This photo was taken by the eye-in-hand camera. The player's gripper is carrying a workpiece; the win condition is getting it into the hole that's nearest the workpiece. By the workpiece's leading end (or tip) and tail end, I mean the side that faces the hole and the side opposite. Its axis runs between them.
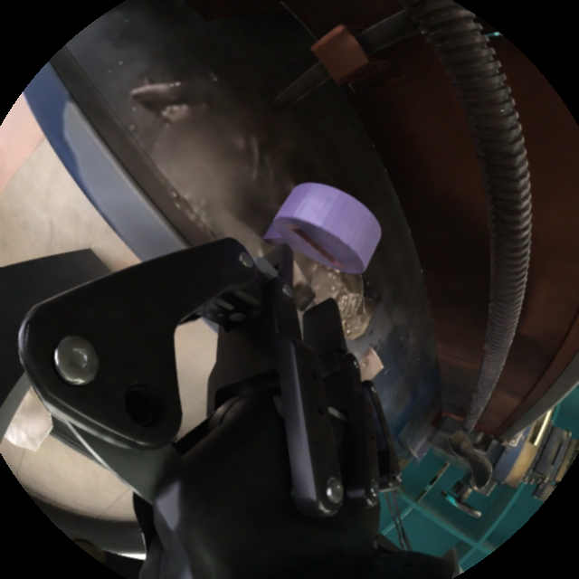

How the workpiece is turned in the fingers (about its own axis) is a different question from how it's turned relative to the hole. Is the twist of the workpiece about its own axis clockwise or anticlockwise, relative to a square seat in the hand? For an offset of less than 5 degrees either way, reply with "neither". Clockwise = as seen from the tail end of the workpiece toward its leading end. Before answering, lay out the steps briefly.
Across its leading end, its midline runs from [296, 272] to [307, 279]
Square in the fingers, that would run from [298, 274] to [305, 277]
So it's rolled about 24° clockwise
Answer: Clockwise
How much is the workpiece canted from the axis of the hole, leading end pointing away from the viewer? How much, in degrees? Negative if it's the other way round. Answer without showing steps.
4
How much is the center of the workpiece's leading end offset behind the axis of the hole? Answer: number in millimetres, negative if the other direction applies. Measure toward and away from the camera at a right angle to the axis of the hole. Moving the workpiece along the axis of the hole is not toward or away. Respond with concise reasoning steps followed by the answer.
Leading end at [301, 276], hole at [317, 247]
Gap along the axis ≈ 21.3 mm
Pushed straight in, it lands at [319, 243]
Its miss has a component of 4.4 px toward the viewer
Scale that way ≈ 0.52 px/mm
Offset = 4.4 / 0.52 = 8.5 mm
Answer: -8.5
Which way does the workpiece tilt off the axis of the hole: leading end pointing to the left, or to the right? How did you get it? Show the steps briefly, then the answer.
Leading end at [301, 276]
10 mm back along its center line: [290, 289]
If it were straight, that would be at [293, 291]
The difference has a component of 3.6 px to the left
At about 1.84 px/mm, that's 3.6 / 1.84 = 2.0 mm
Its tail end leans asin(2.0 / 10) = 12° that way, so its leading end points to the right
Answer: Right
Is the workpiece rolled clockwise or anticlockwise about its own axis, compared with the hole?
Clockwise
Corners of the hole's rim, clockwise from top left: [290, 229], [299, 228], [342, 265], [332, 263]
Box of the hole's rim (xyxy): [290, 228, 342, 265]
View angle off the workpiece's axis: 77 degrees
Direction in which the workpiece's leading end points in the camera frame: [0.64, -0.75, 0.14]
